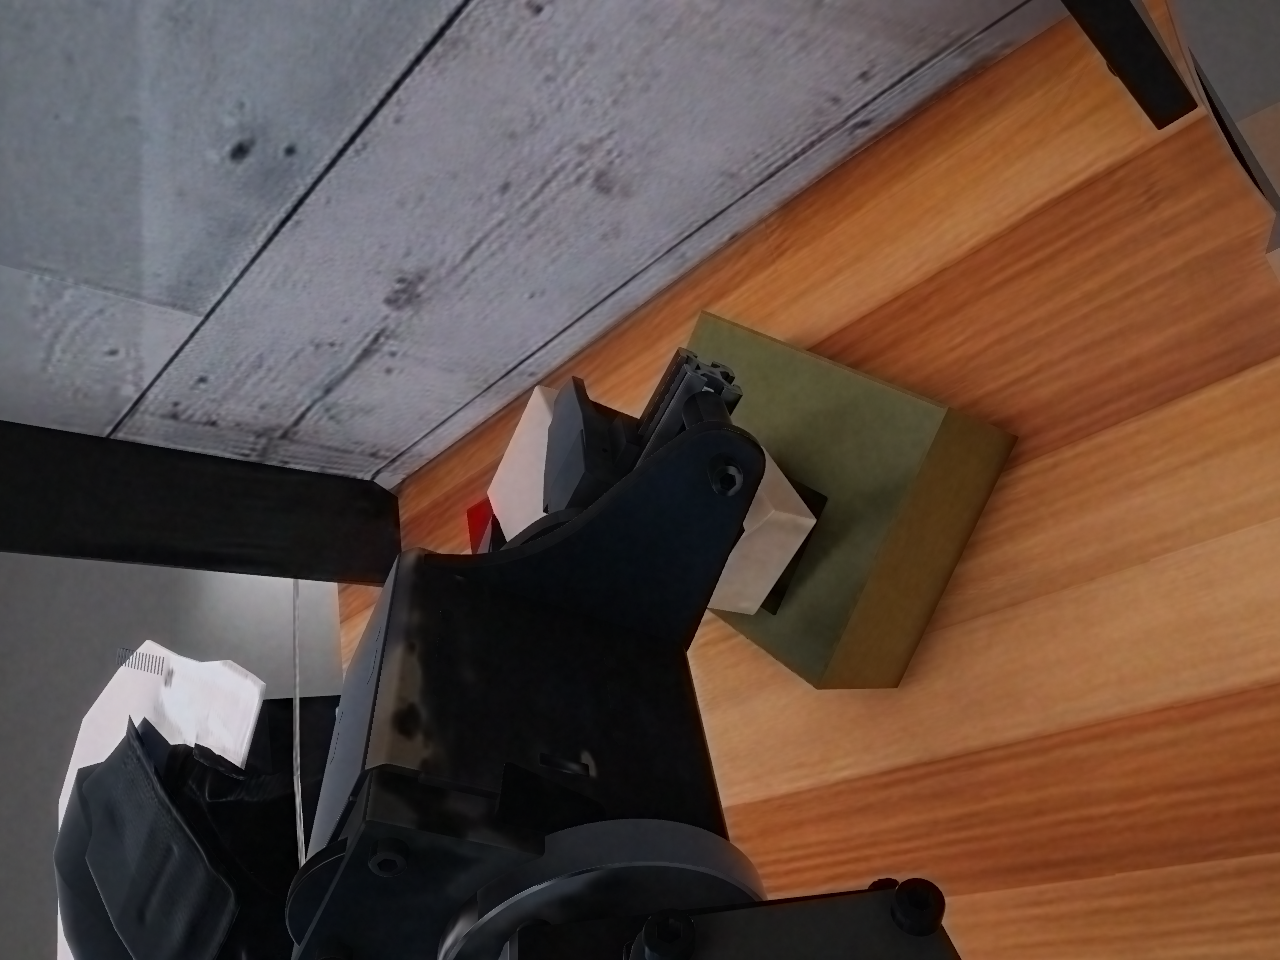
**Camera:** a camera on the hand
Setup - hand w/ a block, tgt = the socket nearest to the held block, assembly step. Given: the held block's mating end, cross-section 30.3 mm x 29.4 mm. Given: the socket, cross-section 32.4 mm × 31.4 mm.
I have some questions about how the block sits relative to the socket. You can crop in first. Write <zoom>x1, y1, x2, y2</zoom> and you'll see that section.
<zoom>420, 160, 1060, 800</zoom>
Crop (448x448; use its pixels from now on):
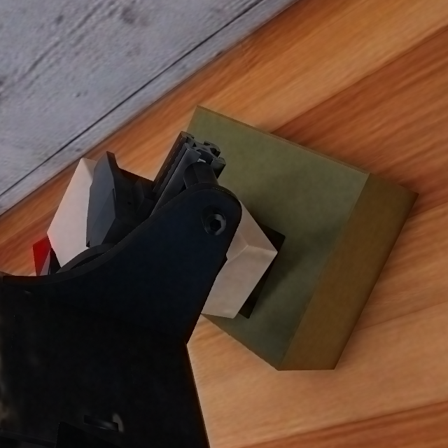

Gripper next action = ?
Swing the block's rear end 14° nearer to the camera, pivoting on its leading end. Roll it 16° anticlockwise, as seen from its rear end. Move the block 6.0 mm further from the camera. Then push it straight in.

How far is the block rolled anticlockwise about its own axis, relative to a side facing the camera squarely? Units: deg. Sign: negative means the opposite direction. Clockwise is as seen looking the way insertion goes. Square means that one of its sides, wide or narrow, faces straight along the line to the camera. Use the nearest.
-32

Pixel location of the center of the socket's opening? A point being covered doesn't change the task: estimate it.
[234, 259]

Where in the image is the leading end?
[237, 259]

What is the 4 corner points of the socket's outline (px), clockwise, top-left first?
[222, 202], [286, 236], [248, 320], [189, 280]

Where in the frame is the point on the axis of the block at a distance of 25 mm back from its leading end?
[177, 247]

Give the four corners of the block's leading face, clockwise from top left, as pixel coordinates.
[241, 200], [279, 252], [233, 320], [201, 265]

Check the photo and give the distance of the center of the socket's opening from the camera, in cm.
23.6 cm

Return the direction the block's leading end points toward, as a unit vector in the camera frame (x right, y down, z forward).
[0.85, 0.18, 0.50]

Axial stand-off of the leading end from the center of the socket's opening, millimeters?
6.1 mm

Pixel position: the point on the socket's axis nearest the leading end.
[224, 258]

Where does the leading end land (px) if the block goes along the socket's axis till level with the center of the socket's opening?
[248, 261]

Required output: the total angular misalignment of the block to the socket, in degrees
14°
